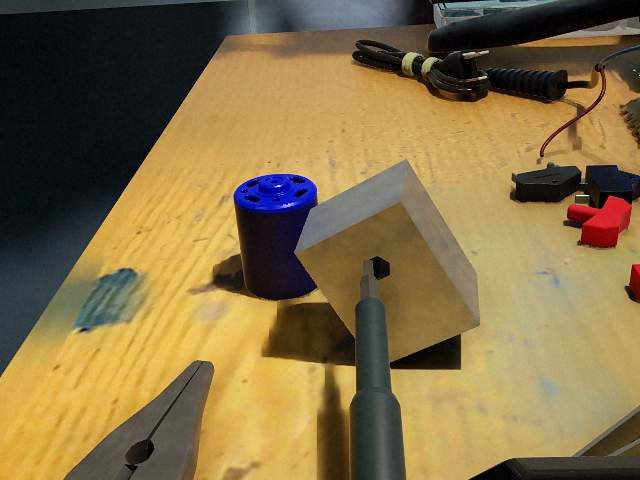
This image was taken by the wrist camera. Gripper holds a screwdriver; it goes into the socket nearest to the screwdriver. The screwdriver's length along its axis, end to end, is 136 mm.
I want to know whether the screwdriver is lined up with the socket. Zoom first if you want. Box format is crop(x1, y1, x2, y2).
crop(280, 210, 430, 360)
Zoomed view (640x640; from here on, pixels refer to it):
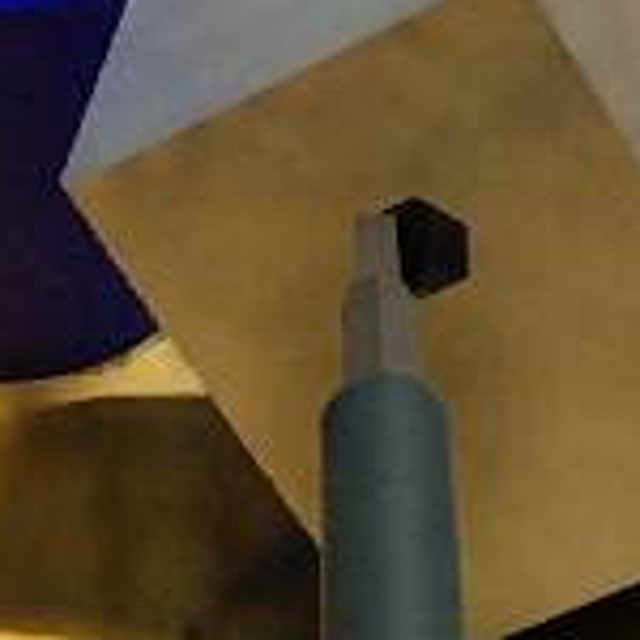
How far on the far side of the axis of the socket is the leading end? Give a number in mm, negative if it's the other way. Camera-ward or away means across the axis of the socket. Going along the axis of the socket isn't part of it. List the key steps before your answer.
Leading end at x=374, y=217, socket at x=416, y=249
Gap along the axis ≈ 2.2 mm
Pushed straight in, it lands at x=378, y=198
Its miss has a component of 42.6 px toward the camera
Scale that way ≈ 14.36 px/mm
Offset = 42.6 / 14.36 = 3.0 mm
Answer: -3.0
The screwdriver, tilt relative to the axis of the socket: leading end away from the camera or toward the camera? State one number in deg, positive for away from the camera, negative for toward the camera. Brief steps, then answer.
Leading end at x=374, y=217
30 mm back along its center line: x=391, y=578
If it were straight, that would be at x=318, y=509
The difference has a component of 61.2 px away from the camera
At about 15.83 px/mm, that's 61.2 / 15.83 = 3.9 mm
Its rear end leans asin(3.9 / 30) = 7° that way, so its leading end points toward the camera
Answer: -7
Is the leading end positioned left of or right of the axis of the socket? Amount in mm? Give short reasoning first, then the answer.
Leading end at x=374, y=217, socket at x=416, y=249
Gap along the axis ≈ 2.2 mm
Pushed straight in, it lands at x=378, y=198
Its miss has a component of 46.4 px left
Scale that way ≈ 16.7 px/mm
Offset = 46.4 / 16.7 = 2.8 mm
Answer: left, 2.8 mm
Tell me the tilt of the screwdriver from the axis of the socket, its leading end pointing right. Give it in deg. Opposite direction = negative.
-8
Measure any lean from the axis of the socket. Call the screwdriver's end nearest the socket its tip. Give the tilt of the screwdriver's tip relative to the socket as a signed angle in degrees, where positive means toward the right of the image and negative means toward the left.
-8°
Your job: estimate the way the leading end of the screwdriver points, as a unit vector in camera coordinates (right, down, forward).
[0.02, -0.60, 0.80]
